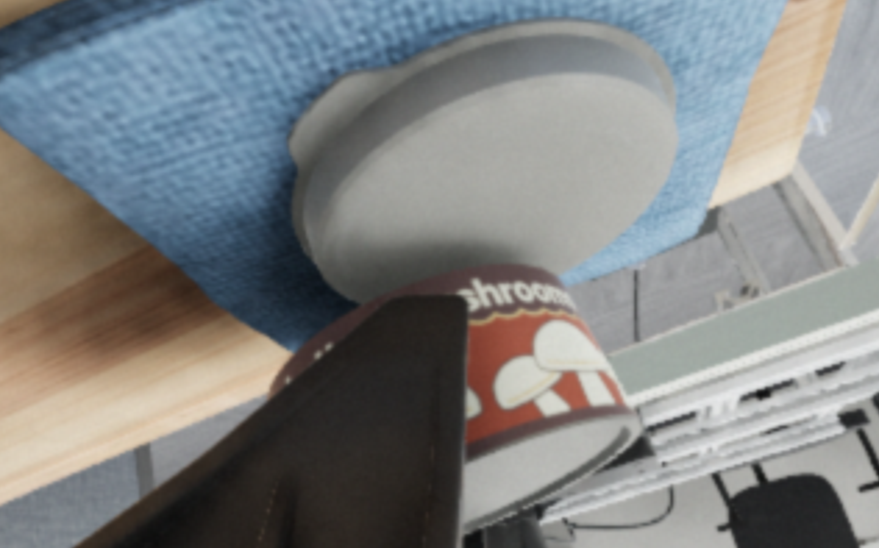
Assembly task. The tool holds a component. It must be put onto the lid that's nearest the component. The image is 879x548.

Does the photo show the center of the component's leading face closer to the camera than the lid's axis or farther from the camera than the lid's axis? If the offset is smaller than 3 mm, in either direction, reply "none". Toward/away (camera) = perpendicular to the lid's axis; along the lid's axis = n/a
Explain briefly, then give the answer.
Leading end at (422, 365), lid at (496, 225)
Gap along the axis ≈ 10.2 mm
Pushed straight on, it lands at (410, 321)
Its miss has a component of 63.4 px farther from the camera
Scale that way ≈ 2.4 px/mm
Offset = 63.4 / 2.4 = 26.4 mm
So: farther

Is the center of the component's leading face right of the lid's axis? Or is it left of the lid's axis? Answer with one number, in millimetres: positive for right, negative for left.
-20.9

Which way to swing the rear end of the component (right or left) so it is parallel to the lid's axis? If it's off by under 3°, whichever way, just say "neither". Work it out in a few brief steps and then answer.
Leading end at (422, 365)
30 mm back along its center line: (480, 499)
If it were straight, that would be at (463, 506)
The difference has a component of 18.8 px right
At about 5.26 px/mm, that's 18.8 / 5.26 = 3.6 mm
Its rear end leans asin(3.6 / 30) = 7° that way, so its leading end points left
So: left
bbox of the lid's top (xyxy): [315, 78, 682, 316]
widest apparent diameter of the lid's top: 388 px
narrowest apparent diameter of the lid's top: 201 px
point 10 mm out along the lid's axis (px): (514, 275)
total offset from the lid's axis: 33.7 mm
